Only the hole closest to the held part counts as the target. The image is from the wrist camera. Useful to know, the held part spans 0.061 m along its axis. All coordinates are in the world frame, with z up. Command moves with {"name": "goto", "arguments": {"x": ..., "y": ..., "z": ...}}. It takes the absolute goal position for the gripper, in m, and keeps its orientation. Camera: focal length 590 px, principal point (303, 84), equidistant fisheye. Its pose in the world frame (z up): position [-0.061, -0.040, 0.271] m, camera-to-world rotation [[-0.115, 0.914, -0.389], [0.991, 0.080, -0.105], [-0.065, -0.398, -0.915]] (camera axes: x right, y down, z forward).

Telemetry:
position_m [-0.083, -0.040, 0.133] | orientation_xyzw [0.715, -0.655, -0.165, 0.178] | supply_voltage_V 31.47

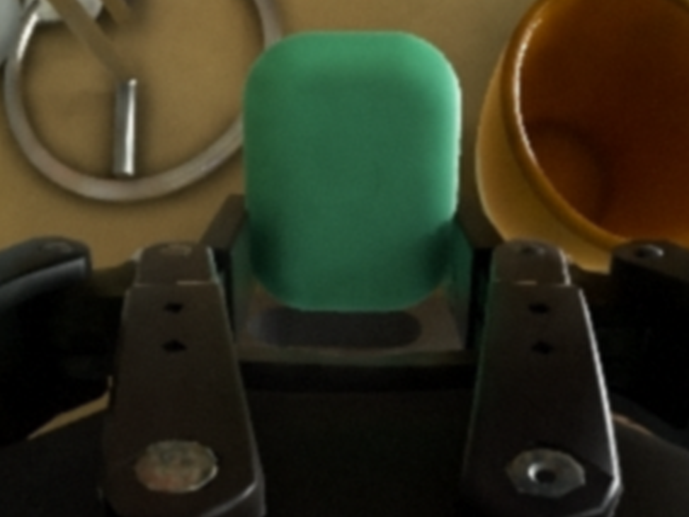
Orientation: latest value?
[0.715, -0.655, -0.165, 0.178]
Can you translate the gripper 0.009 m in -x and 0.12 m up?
{"name": "goto", "arguments": {"x": -0.092, "y": -0.040, "z": 0.253}}
